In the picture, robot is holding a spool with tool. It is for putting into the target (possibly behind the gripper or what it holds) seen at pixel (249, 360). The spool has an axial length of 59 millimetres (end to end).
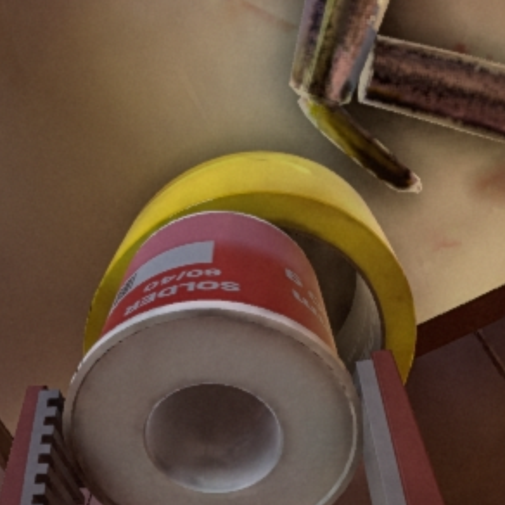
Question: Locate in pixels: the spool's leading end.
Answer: (220, 305)

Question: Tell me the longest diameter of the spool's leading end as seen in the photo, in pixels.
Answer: 197

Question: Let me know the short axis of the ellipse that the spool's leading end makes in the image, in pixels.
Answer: 177

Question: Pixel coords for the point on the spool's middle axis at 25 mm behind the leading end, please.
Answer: (217, 353)

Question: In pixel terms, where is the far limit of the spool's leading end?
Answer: (217, 388)

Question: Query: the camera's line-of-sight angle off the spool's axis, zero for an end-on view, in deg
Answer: 26

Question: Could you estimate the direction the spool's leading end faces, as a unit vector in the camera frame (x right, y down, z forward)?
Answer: [-0.04, -0.29, 0.96]

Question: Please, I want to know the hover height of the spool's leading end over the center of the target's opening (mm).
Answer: 11.9

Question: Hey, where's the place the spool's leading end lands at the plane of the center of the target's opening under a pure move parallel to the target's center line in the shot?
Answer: (222, 286)

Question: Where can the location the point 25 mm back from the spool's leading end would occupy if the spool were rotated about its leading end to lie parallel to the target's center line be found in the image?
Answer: (215, 352)

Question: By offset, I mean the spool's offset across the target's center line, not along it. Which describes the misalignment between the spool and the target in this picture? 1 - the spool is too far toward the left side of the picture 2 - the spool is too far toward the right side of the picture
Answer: 1

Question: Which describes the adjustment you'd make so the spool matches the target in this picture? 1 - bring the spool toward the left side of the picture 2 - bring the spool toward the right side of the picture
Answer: 2

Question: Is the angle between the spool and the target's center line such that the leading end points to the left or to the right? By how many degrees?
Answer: 1° left

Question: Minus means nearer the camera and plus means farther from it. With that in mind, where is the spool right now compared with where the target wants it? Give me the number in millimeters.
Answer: -22.9 mm

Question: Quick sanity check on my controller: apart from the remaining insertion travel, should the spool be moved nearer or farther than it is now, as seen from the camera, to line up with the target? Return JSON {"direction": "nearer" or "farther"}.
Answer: {"direction": "farther"}

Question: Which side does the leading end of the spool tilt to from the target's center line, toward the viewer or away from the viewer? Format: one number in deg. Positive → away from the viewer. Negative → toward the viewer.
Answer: 0
